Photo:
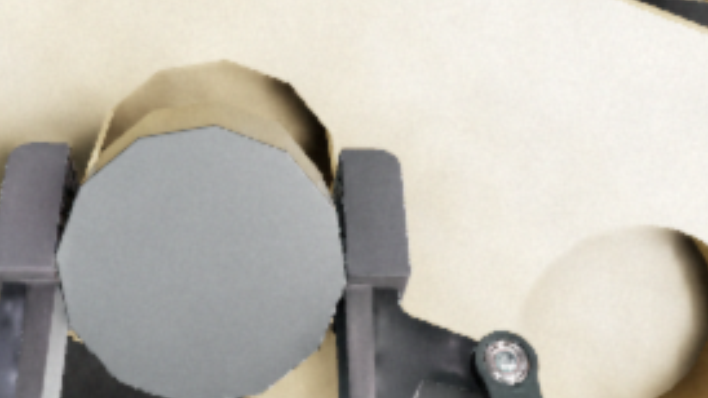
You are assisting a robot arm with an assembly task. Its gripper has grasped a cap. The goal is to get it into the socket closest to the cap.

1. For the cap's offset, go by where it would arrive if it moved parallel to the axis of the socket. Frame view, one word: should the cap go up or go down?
up

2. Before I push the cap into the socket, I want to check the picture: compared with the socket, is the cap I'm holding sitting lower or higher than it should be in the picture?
lower

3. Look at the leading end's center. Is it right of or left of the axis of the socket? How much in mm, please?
0.9 mm left

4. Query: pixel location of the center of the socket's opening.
(213, 186)

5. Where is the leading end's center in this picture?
(205, 222)

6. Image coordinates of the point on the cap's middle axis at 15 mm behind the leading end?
(202, 252)

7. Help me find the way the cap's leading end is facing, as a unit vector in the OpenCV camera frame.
[-0.01, -0.16, 0.99]

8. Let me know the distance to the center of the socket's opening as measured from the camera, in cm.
15.3 cm

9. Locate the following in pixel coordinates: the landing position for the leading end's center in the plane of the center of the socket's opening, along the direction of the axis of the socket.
(208, 205)

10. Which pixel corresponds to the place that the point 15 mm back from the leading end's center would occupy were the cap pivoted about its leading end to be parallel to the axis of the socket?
(201, 255)

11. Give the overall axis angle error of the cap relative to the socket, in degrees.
1
